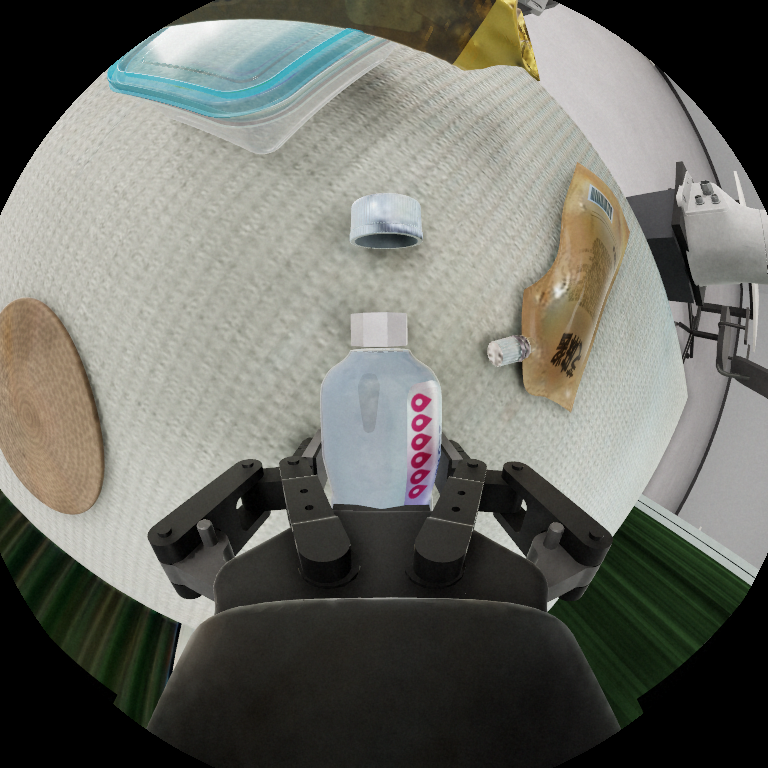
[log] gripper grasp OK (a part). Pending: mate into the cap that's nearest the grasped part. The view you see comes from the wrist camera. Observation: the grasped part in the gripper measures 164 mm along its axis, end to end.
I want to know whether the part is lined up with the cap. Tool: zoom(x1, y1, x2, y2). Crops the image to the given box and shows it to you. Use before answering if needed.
zoom(200, 150, 590, 540)
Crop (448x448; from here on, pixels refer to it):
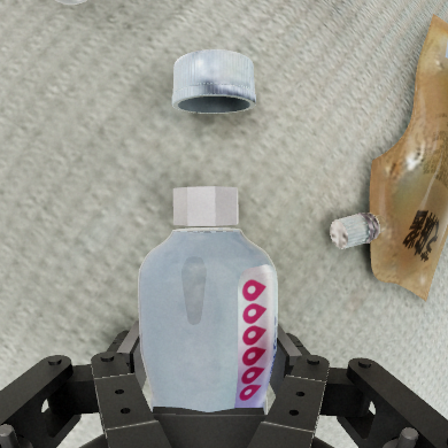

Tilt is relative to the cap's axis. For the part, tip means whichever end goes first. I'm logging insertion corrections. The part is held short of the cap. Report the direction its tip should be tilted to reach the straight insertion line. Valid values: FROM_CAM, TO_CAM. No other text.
TO_CAM

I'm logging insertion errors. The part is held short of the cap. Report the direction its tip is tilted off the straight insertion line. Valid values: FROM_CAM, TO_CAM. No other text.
FROM_CAM

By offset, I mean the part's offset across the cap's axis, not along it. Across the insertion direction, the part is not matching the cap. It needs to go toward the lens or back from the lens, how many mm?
Toward the lens, 4.0 mm.

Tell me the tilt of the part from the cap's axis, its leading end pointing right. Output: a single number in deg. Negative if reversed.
0
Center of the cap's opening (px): [214, 104]
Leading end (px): [206, 187]
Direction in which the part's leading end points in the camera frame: [0.00, -0.98, -0.20]
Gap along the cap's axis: 31.3 mm
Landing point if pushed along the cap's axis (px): [206, 107]
